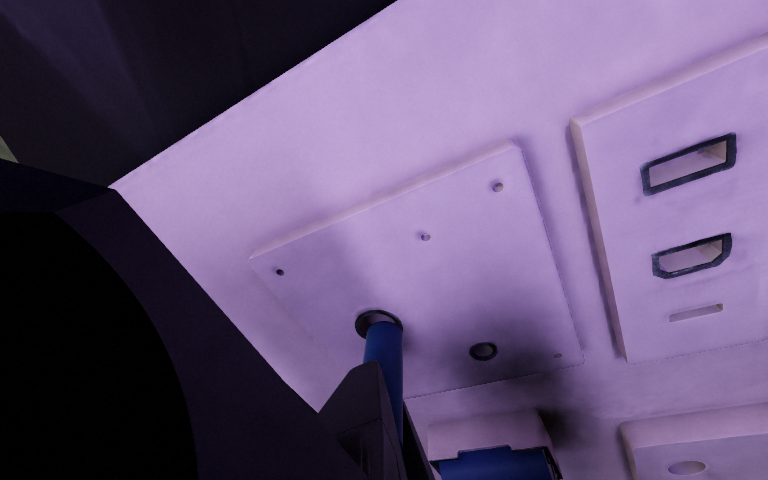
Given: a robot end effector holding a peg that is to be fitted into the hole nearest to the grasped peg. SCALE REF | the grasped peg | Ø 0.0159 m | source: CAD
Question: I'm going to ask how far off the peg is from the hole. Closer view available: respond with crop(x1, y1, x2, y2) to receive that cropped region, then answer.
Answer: crop(340, 290, 440, 390)
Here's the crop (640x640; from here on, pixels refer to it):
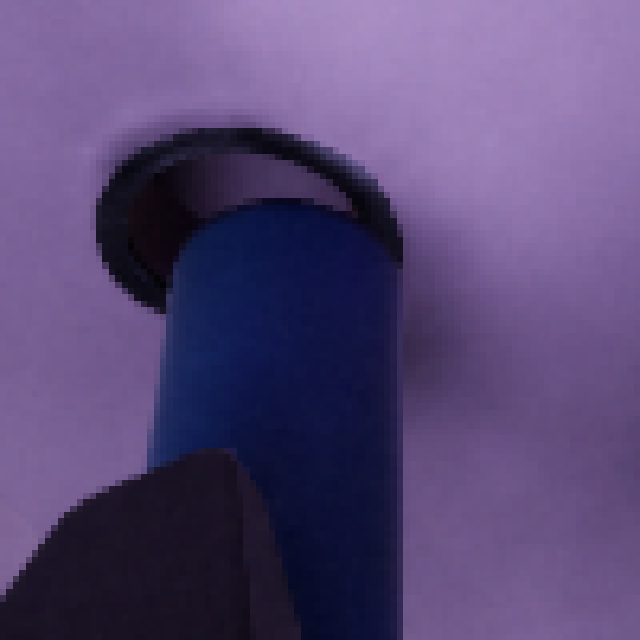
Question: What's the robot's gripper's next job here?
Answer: Swing the peg's rear end 7° farther from the camera, pivoting on its leading end. Shift the peg 3 mm left. Then guide it straight in.
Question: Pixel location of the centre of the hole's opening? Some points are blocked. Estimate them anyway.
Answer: (245, 238)
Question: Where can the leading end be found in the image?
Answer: (287, 283)
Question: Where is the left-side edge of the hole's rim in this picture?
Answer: (124, 221)
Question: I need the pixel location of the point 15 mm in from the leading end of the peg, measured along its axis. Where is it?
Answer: (275, 452)
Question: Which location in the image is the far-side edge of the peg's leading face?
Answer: (276, 369)
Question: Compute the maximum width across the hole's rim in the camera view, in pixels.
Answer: 242 px
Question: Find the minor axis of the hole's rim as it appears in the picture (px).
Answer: 165 px
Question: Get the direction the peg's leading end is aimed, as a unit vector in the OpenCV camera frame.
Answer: [0.05, -0.44, 0.90]
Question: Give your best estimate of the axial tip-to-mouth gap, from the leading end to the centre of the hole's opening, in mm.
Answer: 4 mm
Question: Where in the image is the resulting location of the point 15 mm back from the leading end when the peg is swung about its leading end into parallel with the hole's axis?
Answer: (265, 472)
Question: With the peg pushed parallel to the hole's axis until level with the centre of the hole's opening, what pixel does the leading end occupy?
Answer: (292, 244)
